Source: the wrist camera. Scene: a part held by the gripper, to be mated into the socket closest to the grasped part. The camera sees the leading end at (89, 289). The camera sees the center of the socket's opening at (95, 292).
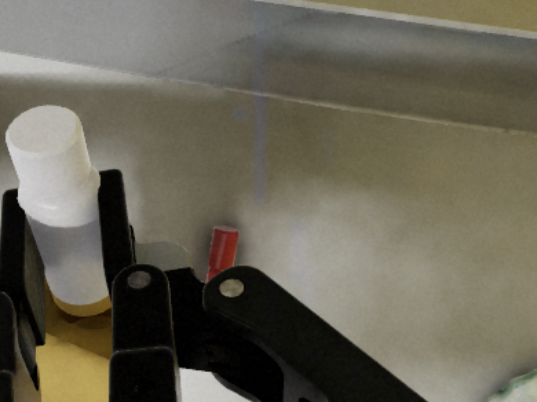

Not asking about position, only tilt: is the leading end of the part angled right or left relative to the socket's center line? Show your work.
Leading end at (89, 289)
50 mm back along its center line: (54, 169)
If it were straight, that would be at (81, 161)
The difference has a component of 27.4 px left
At about 4.15 px/mm, that's 27.4 / 4.15 = 6.6 mm
Its tail end leans asin(6.6 / 50) = 8° that way, so its leading end points right
Final answer: Right

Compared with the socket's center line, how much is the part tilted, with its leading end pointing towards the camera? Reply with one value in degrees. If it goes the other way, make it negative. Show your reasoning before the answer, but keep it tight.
If it were straight, the part would be seen about 39° from end-on
It's seen about 37° from end-on
Its tail end leans 39 - 37 = 2° closer to the camera, so its leading end points farther from the camera
Final answer: -2

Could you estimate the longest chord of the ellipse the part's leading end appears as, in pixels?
70 px

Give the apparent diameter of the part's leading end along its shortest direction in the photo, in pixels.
55 px

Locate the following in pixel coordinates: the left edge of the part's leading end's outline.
(54, 294)

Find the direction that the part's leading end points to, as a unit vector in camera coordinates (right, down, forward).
[0.12, 0.58, 0.80]

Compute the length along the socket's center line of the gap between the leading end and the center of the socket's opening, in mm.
1.7 mm

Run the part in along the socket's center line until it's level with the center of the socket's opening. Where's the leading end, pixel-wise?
(89, 293)

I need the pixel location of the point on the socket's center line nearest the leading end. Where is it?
(94, 289)

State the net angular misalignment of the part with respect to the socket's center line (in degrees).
8°
